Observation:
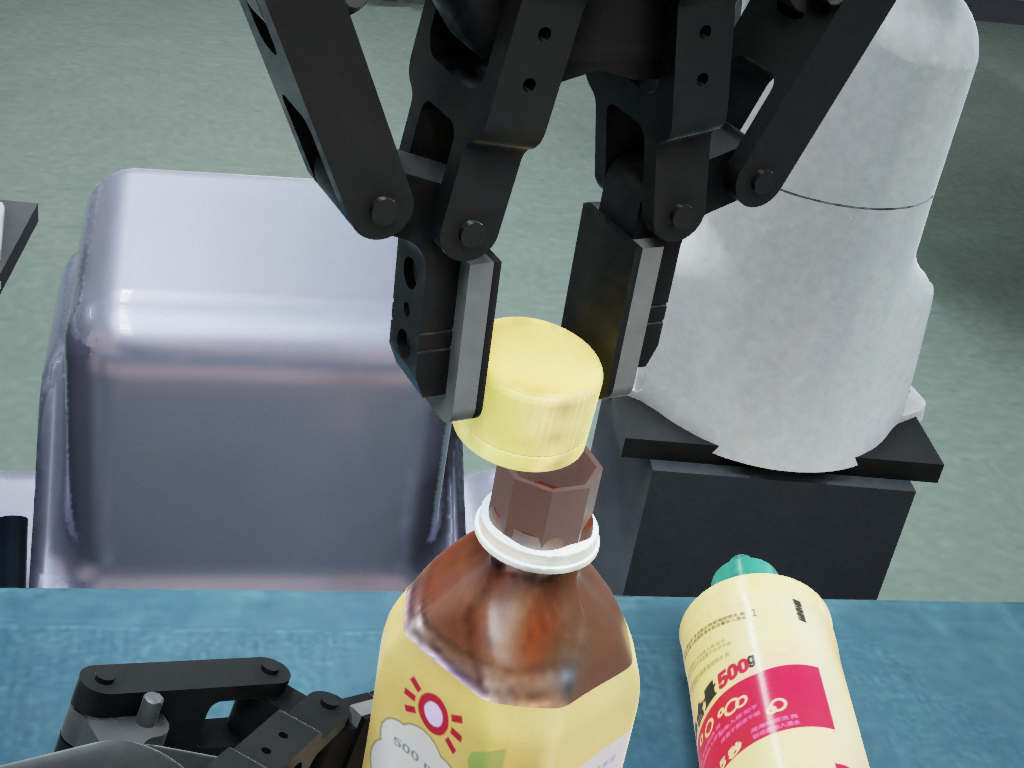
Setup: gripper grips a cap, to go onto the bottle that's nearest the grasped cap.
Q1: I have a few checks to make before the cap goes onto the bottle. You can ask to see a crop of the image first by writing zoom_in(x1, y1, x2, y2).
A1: zoom_in(290, 240, 630, 580)
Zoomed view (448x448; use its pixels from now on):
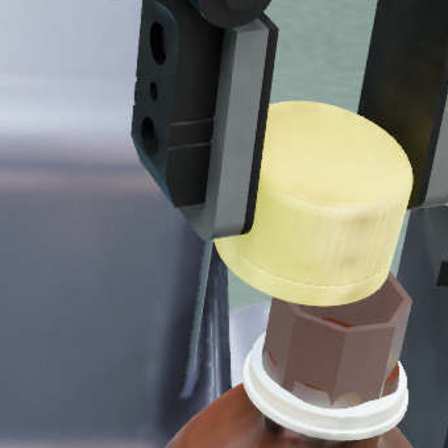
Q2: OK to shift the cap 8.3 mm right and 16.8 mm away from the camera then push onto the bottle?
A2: No. Swing the cap's tail end 3.4° left and 5.6° away from the camera, pivoting on its lower end. Then make that move, and slide it straight on.
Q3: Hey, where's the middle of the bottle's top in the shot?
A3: (343, 292)
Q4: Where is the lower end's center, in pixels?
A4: (303, 245)
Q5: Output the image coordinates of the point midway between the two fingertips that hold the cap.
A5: (308, 160)
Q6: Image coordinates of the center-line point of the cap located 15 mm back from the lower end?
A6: (321, 173)
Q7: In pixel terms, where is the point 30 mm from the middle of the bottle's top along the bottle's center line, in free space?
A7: (372, 145)
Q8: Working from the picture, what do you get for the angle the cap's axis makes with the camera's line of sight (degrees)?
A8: 52.1°
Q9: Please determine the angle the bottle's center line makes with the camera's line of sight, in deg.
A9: 56.4°
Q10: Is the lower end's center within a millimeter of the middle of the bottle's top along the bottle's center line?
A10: No
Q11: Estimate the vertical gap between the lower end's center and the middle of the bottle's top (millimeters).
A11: 18.5 mm
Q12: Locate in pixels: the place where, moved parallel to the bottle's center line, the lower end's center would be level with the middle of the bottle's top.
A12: (286, 337)
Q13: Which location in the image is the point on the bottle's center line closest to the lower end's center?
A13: (361, 203)
